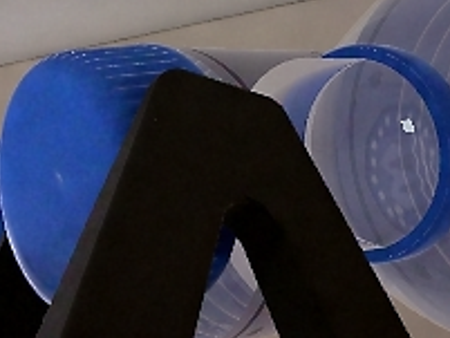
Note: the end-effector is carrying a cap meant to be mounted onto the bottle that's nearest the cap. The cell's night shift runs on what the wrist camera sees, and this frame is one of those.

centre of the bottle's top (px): (306, 157)
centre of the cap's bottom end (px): (156, 173)
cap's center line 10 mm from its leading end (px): (82, 183)
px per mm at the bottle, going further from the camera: 6.1
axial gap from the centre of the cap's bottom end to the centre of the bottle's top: 25 mm
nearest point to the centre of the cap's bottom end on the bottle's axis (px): (166, 168)
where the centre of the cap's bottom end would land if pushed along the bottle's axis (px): (296, 162)
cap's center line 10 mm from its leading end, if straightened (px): (89, 179)
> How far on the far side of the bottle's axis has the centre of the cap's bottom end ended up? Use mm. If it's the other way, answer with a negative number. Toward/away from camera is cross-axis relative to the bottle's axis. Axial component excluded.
2
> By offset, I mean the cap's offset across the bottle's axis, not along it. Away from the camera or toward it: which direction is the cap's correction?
Toward the camera.
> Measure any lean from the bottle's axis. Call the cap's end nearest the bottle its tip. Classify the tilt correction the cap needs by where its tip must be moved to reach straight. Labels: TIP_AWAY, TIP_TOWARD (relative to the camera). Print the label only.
TIP_AWAY
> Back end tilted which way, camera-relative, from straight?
Away from the camera.
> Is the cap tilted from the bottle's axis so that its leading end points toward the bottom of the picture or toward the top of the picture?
up
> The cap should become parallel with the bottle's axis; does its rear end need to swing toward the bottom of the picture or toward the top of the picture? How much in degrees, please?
up, 2°
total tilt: 8°
